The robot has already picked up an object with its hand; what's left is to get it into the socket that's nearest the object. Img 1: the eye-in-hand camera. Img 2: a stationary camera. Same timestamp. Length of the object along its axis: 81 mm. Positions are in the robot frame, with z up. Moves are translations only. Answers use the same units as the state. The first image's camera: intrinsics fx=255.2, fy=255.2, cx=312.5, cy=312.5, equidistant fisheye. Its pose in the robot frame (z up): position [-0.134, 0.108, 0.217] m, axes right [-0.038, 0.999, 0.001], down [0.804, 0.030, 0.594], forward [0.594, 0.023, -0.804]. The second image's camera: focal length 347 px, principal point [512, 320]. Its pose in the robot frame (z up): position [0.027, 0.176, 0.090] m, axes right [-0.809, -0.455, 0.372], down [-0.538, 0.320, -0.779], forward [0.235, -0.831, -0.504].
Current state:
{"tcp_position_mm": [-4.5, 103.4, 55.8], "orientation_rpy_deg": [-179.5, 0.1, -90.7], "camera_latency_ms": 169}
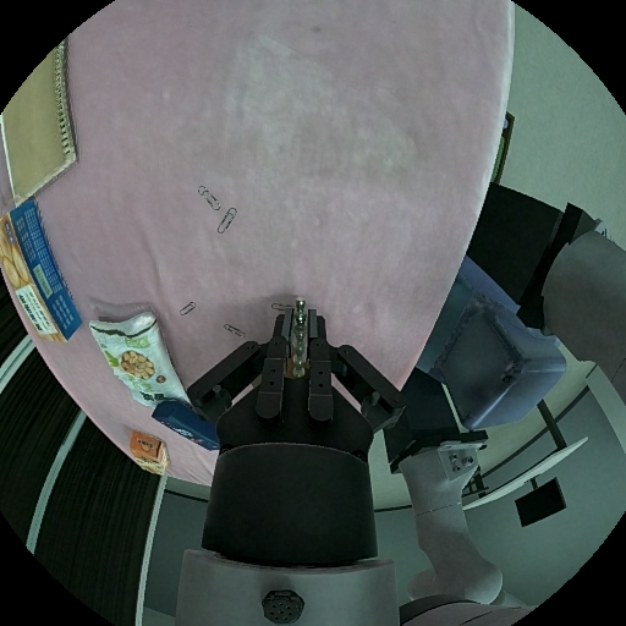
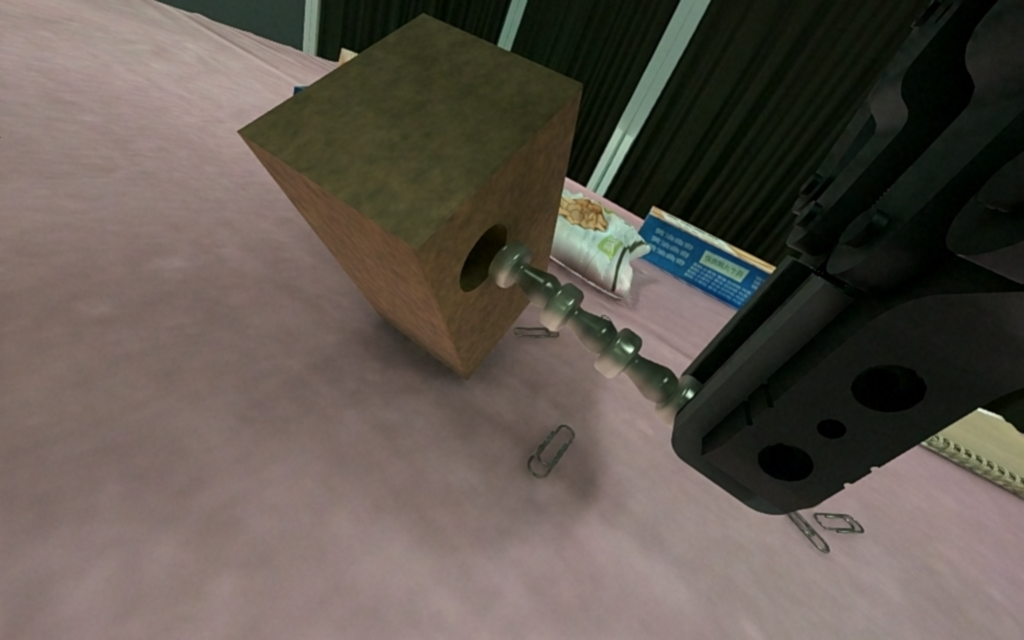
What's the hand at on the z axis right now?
55.8
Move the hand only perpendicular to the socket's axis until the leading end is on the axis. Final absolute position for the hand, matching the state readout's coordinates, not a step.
[-4.5, 108.8, 55.5]
